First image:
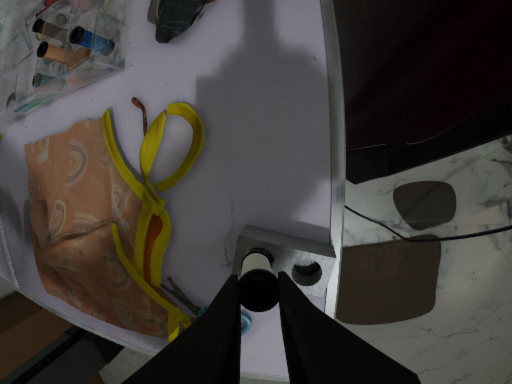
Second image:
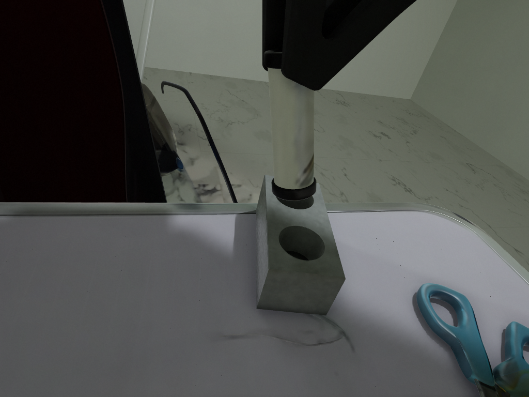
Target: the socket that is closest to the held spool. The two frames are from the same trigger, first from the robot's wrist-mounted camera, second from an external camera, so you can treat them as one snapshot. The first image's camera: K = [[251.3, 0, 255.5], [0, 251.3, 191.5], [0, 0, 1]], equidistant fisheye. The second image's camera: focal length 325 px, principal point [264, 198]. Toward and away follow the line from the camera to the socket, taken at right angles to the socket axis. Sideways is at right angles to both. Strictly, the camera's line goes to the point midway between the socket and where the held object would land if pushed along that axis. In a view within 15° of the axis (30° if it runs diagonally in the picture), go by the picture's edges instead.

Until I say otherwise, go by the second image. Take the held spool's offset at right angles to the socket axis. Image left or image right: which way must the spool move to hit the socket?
Image right
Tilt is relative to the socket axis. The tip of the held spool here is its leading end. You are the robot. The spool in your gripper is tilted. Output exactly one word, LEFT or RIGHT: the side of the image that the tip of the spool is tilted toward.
RIGHT
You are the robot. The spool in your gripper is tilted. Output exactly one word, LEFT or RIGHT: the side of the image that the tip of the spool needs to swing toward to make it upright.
LEFT
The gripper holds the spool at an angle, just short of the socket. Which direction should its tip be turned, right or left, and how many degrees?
Left, 16 degrees
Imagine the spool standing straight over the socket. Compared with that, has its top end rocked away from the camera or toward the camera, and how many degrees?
Away from the camera, 3 degrees.
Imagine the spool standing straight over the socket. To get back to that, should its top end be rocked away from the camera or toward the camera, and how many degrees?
Toward the camera, 3 degrees.
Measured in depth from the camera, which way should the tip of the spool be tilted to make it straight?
Away from the camera
